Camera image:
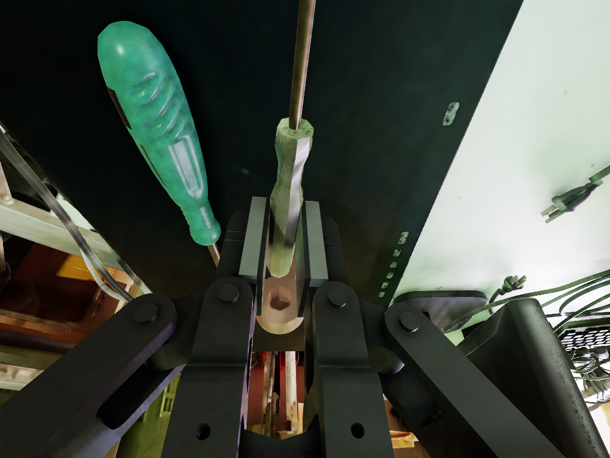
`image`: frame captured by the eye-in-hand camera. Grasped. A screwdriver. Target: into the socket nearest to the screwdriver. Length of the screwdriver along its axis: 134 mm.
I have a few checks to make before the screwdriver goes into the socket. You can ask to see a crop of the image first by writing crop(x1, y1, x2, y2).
crop(200, 200, 350, 350)
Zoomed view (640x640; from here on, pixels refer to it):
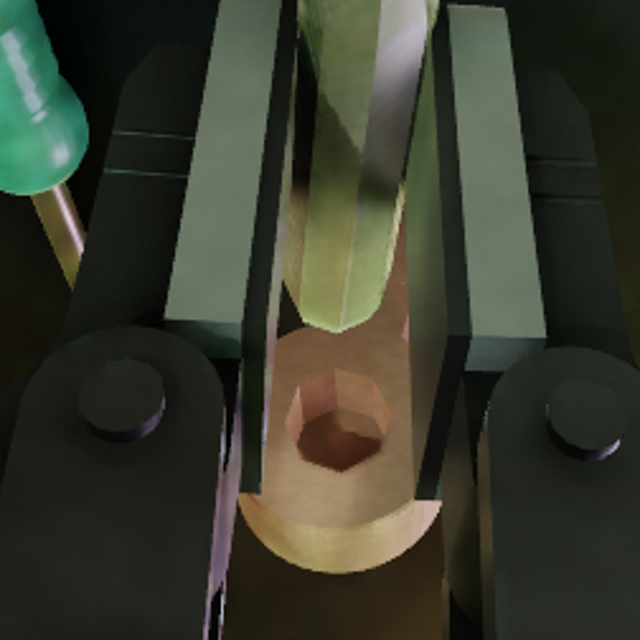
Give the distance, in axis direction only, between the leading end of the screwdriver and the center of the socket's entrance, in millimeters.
24.4 mm
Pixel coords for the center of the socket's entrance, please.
(338, 418)
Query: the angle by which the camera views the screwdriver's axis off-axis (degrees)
30°
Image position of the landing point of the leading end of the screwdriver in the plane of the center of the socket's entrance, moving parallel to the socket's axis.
(342, 392)
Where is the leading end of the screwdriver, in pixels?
(333, 289)
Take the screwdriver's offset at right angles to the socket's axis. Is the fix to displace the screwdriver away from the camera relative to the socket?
No
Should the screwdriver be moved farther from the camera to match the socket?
No
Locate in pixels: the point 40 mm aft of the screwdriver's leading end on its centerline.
(358, 56)
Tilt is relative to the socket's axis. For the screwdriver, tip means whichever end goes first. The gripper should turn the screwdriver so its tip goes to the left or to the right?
So the tip goes to the right.
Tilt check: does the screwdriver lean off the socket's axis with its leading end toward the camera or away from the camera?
away
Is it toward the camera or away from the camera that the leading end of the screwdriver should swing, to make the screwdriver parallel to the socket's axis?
toward
